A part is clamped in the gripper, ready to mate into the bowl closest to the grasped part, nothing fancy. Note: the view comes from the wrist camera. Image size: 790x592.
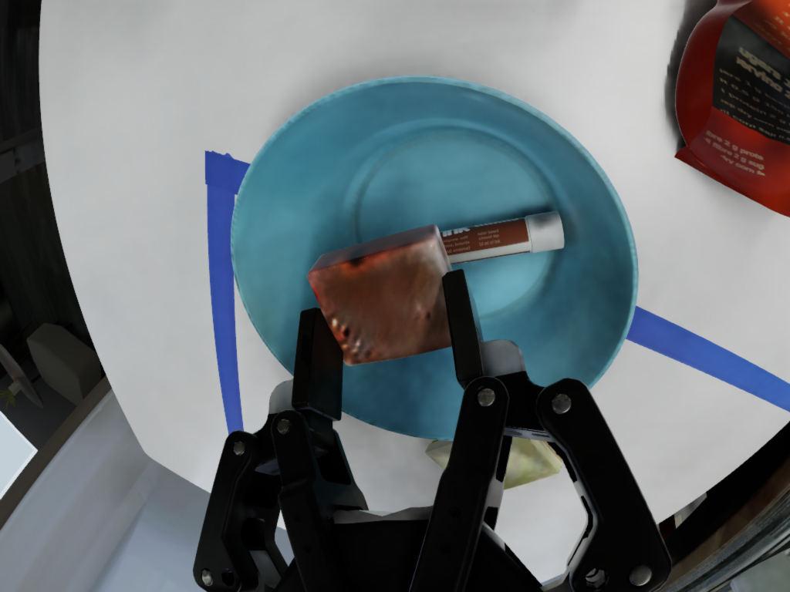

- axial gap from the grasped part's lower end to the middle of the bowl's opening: 0.0063 m
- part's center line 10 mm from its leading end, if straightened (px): (383, 304)

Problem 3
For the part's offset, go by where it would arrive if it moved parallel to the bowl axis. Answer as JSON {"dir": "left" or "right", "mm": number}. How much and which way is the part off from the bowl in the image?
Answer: {"dir": "left", "mm": 12.9}

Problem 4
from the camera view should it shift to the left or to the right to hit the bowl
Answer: to the right
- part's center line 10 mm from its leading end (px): (385, 304)

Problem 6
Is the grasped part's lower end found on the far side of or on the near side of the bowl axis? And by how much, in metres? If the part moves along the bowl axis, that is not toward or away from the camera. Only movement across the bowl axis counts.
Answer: near side, 0.0080 m
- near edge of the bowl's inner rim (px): (508, 102)

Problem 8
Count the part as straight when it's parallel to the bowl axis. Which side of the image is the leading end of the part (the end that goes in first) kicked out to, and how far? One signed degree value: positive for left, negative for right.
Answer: 6°
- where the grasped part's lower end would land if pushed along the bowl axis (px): (394, 281)
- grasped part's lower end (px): (390, 289)
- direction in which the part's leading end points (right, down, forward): [0.15, -0.56, 0.81]
